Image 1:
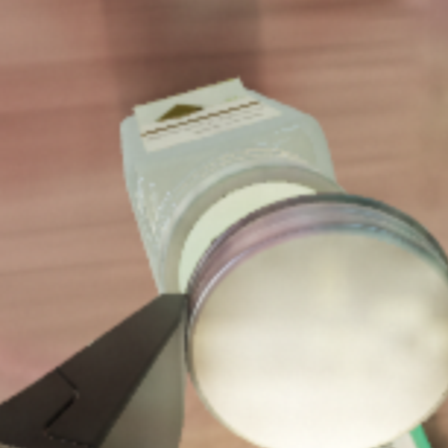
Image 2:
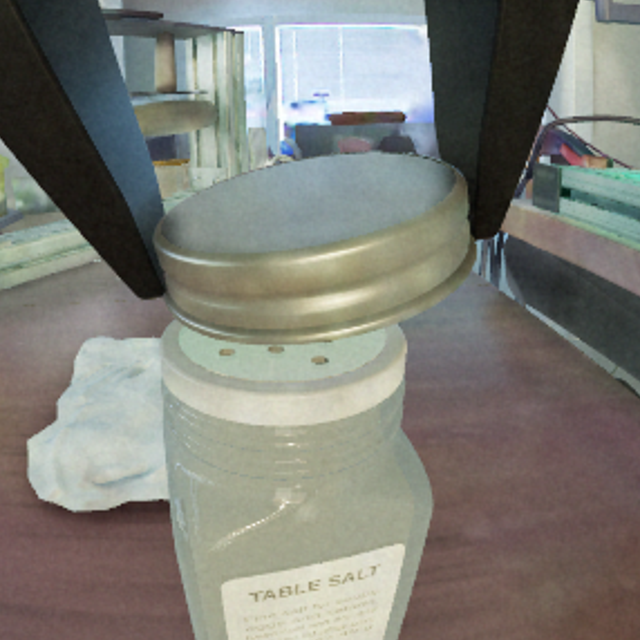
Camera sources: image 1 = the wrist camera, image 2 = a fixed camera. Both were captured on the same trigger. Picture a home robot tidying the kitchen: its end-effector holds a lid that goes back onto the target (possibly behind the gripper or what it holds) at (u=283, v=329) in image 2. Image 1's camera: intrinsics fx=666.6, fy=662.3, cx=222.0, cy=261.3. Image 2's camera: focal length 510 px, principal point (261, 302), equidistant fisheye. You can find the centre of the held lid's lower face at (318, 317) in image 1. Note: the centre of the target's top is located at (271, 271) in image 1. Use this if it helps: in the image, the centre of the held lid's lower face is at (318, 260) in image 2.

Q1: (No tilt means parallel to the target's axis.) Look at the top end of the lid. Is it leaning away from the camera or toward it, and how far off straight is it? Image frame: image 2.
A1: Toward the camera, 8 degrees
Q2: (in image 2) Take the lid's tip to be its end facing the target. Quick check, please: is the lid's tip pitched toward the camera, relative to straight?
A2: No
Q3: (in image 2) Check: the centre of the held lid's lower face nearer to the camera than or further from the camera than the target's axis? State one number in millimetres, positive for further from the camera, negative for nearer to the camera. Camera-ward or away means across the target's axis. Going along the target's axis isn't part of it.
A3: -3.5
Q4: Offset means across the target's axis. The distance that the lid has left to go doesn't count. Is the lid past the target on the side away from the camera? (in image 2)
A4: No
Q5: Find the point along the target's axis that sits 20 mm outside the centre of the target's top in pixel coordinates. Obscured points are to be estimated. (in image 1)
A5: (301, 317)
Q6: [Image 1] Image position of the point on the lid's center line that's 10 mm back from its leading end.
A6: (325, 352)
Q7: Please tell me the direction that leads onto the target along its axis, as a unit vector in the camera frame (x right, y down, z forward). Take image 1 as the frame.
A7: [-0.16, -0.33, 0.93]
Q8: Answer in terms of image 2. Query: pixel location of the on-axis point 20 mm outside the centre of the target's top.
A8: (281, 203)
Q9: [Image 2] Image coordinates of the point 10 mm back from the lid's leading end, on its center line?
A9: (306, 194)
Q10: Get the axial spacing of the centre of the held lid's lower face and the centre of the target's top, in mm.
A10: 12.3
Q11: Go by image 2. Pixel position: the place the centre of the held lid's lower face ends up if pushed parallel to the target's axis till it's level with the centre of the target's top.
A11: (317, 339)
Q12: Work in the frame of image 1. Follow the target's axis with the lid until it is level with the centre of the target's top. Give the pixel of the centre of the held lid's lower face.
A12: (298, 289)
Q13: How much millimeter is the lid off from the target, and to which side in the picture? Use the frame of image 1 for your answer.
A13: 5.2 mm to the right
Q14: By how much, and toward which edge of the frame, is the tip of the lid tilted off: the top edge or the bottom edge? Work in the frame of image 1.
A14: 8° toward the top edge
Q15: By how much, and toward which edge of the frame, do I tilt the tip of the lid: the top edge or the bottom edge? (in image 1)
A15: 8° toward the bottom edge
